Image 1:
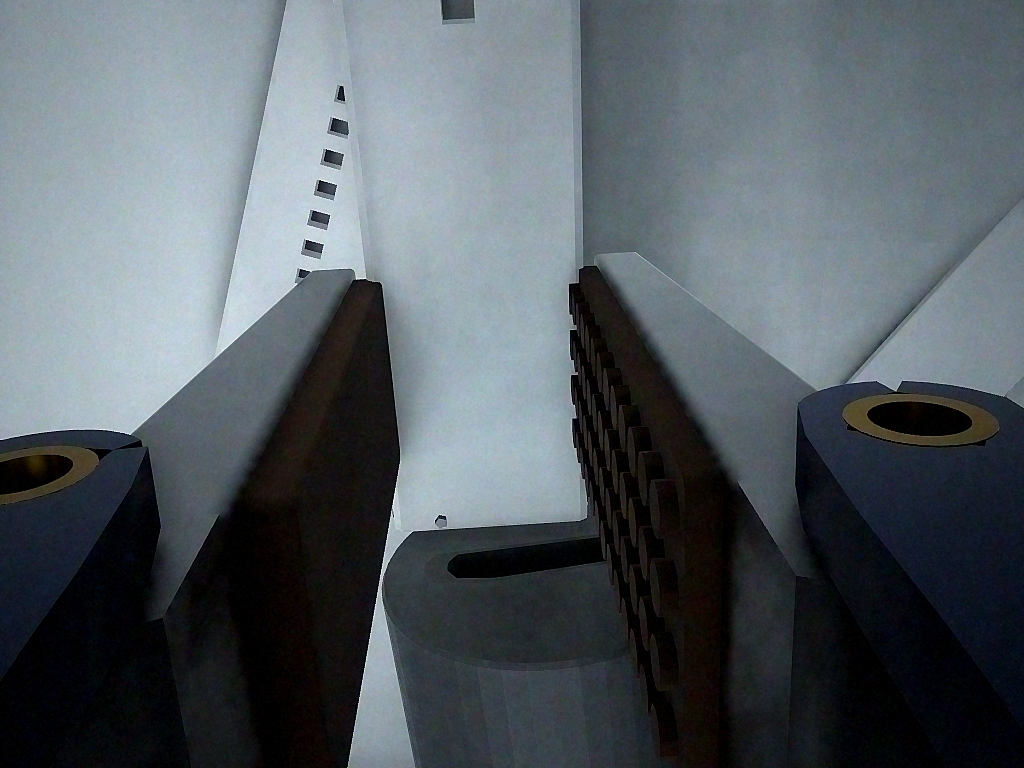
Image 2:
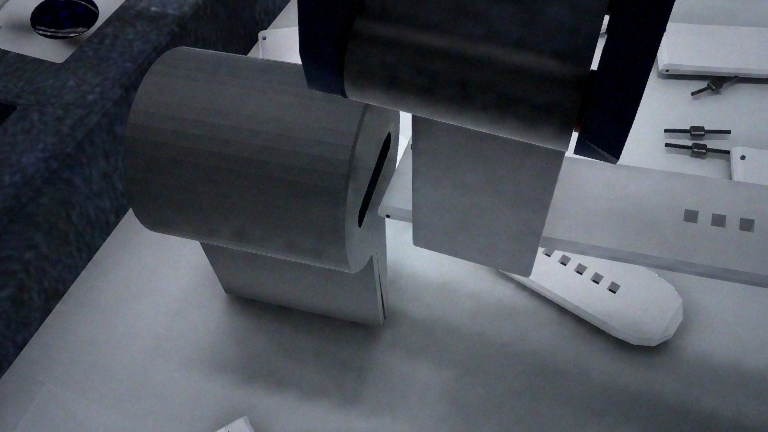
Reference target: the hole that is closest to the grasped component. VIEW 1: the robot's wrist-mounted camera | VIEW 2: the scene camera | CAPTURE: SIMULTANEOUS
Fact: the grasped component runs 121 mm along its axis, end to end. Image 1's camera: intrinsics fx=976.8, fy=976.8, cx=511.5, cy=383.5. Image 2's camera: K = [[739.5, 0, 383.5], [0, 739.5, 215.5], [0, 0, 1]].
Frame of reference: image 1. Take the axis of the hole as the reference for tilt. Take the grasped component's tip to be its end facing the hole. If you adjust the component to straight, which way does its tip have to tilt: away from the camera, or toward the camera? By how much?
Toward the camera, 5.8 degrees
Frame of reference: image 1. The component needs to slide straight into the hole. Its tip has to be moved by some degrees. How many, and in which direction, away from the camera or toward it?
5.8 degrees, toward the camera.
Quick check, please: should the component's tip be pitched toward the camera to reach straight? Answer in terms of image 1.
Yes
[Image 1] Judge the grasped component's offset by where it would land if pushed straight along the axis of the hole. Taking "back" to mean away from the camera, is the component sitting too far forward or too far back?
too far back
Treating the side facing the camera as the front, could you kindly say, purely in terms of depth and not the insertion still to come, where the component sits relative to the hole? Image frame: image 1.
Behind it
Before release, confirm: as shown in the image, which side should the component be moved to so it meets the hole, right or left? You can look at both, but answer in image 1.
Right
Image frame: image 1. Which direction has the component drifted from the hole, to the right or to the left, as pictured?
It has drifted to the left.
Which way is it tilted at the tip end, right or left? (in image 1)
left
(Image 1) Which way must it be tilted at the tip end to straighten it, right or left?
right
